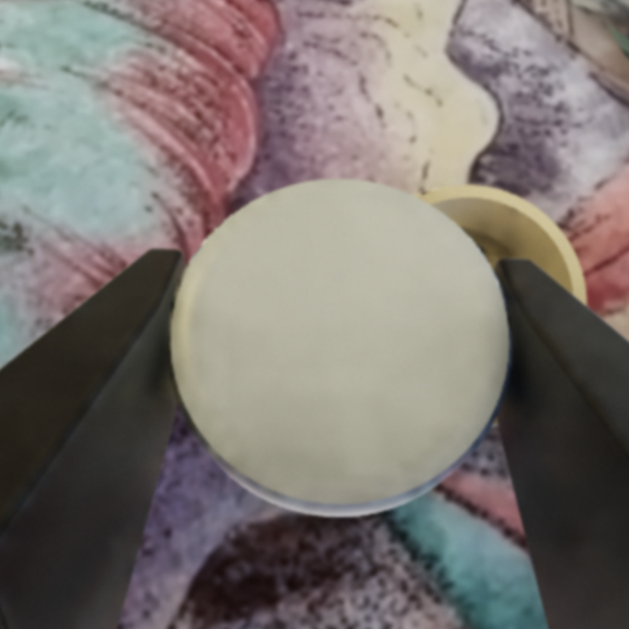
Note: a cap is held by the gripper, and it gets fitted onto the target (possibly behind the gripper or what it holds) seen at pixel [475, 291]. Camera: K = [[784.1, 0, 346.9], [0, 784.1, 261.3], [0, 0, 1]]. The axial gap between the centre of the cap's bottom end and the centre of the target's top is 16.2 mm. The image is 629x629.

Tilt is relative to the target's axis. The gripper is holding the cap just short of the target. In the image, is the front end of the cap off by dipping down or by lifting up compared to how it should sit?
down
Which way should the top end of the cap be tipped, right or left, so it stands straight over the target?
It should be tipped right.
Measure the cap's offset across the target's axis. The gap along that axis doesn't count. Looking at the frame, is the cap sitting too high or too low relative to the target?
Too low
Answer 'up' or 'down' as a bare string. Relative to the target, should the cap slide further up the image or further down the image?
up
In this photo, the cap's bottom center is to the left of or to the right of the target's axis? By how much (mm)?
21.1 mm left
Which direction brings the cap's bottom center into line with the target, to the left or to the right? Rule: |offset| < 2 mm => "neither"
right
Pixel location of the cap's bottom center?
(339,348)
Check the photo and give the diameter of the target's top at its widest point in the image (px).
232
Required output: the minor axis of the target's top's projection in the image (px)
216
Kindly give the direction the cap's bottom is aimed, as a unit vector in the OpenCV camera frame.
[-0.04, 0.38, 0.92]
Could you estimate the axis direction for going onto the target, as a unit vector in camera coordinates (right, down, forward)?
[-0.07, 0.27, 0.96]
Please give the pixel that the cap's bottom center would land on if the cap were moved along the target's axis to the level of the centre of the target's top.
(331,366)
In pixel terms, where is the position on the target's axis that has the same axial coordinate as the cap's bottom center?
(504,262)
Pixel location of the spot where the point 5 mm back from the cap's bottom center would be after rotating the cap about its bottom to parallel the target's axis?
(341,341)
